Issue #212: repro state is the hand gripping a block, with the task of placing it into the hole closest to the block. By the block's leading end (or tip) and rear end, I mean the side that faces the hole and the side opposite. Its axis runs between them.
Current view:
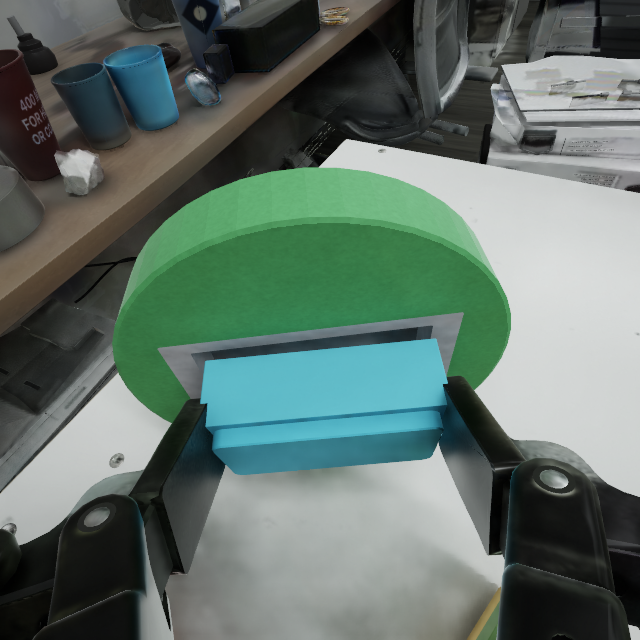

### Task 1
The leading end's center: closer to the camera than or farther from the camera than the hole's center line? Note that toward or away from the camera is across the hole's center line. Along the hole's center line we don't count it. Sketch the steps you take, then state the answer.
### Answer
Leading end at (323, 375), hole at (317, 374)
Gap along the axis ≈ 3.6 mm
Pushed straight in, it lands at (322, 366)
Its miss has a component of 7.8 px closer to the camera
Scale that way ≈ 1.74 px/mm
Offset = 7.8 / 1.74 = 4.5 mm
So: closer
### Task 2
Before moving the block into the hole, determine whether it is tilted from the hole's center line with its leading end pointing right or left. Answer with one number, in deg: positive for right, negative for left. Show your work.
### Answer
Leading end at (323, 375)
20 mm back along its center line: (328, 440)
If it were straight, that would be at (330, 438)
The difference has a component of 1.8 px left
At about 3.64 px/mm, that's 1.8 / 3.64 = 0.5 mm
Its rear end leans asin(0.5 / 20) = 1° that way, so its leading end points right
So: +1
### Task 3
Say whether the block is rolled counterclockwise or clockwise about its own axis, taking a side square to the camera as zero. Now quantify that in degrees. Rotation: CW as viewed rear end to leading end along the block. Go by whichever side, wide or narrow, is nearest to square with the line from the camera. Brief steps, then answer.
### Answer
Across its leading end, its midline runs from (220, 385) to (429, 366)
Square to the camera, that would run from (219, 383) to (428, 368)
So it's rolled about 3° counterclockwise
So: counterclockwise, 3°
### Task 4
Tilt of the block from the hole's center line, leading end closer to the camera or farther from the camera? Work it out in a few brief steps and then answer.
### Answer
If it were straight, the block would be seen about 58° from end-on
It's seen about 63° from end-on
Its rear end leans 63 - 58 = 5° farther from the camera, so its leading end points closer to the camera
So: closer
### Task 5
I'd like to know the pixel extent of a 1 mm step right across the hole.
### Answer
3.1
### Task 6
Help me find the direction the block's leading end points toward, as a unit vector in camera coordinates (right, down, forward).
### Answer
[-0.06, -0.82, 0.57]
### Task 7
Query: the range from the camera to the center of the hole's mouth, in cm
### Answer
13.3 cm
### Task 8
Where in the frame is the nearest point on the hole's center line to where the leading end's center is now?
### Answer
(318, 384)
